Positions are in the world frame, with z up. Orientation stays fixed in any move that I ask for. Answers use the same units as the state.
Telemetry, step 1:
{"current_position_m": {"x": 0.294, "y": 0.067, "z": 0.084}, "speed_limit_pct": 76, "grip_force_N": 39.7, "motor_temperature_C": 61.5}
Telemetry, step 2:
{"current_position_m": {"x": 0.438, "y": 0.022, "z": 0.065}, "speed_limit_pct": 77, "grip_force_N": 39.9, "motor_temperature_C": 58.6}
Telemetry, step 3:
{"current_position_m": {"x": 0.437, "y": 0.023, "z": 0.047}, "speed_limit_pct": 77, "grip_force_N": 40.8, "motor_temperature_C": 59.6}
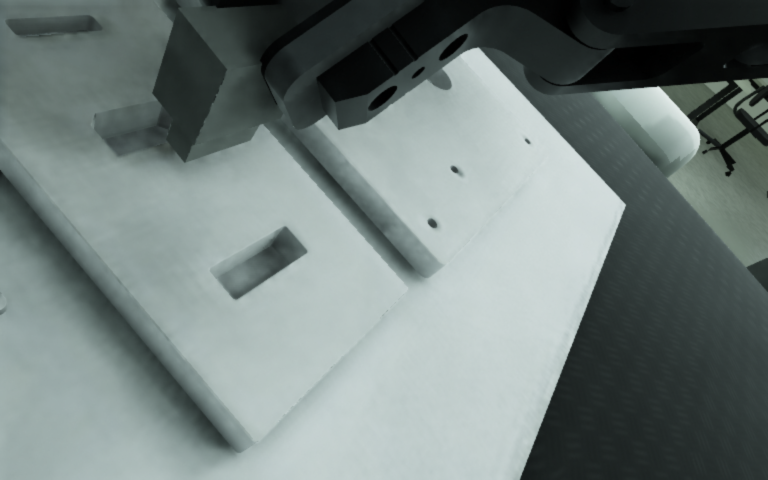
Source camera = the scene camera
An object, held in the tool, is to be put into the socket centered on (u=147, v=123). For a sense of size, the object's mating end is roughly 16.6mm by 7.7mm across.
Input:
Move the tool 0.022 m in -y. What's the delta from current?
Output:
{"x": 0.000, "y": -0.022, "z": 0.000}
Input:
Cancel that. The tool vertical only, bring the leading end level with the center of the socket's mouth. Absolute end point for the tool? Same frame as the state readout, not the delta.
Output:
{"x": 0.437, "y": 0.023, "z": 0.040}
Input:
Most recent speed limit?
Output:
77%
